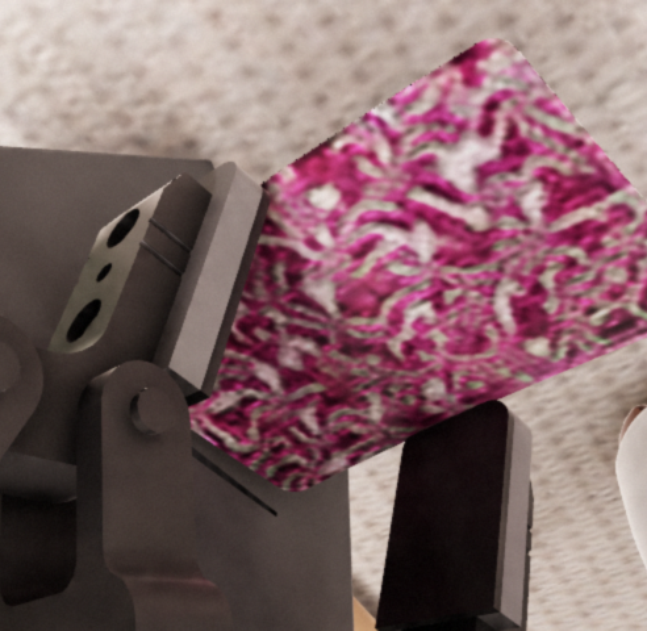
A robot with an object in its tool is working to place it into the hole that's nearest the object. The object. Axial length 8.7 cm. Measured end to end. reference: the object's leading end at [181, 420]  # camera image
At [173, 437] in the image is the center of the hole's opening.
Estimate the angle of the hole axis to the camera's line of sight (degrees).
56°
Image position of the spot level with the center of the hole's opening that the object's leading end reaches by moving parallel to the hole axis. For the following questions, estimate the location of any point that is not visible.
[169, 427]
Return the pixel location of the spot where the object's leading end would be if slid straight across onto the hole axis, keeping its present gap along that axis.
[185, 431]
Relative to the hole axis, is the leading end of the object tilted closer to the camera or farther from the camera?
farther
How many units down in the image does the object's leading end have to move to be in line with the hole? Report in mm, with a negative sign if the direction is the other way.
1.9
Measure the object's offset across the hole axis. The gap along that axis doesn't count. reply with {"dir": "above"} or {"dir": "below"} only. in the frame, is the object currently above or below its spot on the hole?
{"dir": "above"}
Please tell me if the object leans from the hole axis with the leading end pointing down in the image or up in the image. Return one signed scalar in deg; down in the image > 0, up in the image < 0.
-1
